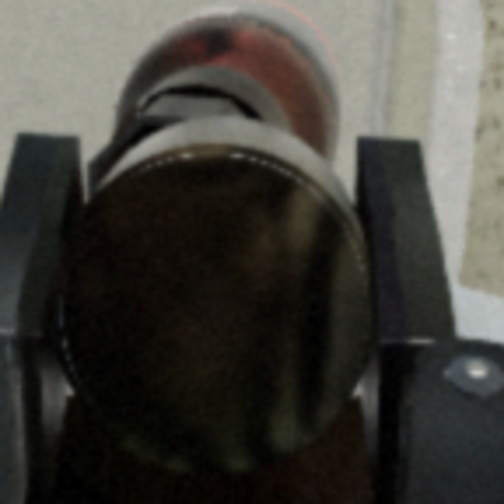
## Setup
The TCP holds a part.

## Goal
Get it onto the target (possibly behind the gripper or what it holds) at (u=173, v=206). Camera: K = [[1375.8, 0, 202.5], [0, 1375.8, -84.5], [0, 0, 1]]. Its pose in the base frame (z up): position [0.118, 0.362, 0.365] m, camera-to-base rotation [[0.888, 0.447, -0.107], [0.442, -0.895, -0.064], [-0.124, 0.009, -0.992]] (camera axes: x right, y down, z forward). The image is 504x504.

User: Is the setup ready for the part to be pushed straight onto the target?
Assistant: No. Swing the part's back end 5 degrees left and 2 degrees toward the bottom of the picture, pivoting on its leading end. Shift the part 12 mm left and 3 mm toward the bottom of the picture. Then slide it straight on.
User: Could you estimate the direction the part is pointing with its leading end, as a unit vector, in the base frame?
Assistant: [-0.05, -0.07, -1.00]
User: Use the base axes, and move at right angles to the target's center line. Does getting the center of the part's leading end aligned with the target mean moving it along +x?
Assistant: No
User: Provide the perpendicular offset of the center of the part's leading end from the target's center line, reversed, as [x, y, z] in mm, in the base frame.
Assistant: [-9.2, -7.9, 0.0]
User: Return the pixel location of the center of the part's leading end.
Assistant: [221, 259]
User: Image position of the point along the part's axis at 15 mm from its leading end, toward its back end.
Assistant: [217, 289]
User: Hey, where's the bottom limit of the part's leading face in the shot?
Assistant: [221, 404]
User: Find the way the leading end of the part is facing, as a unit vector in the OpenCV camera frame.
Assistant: [0.04, 0.03, 1.00]
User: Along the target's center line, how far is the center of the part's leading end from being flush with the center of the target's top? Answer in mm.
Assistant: Hard to tell from nearly end-on: probably 38 to 60 mm. A look from the side would settle it.
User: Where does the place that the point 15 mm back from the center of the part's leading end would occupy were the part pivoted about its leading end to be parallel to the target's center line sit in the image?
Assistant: [206, 294]
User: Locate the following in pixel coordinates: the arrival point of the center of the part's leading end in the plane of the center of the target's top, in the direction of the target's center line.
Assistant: [252, 188]
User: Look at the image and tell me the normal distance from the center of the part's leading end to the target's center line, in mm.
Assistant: 12 mm
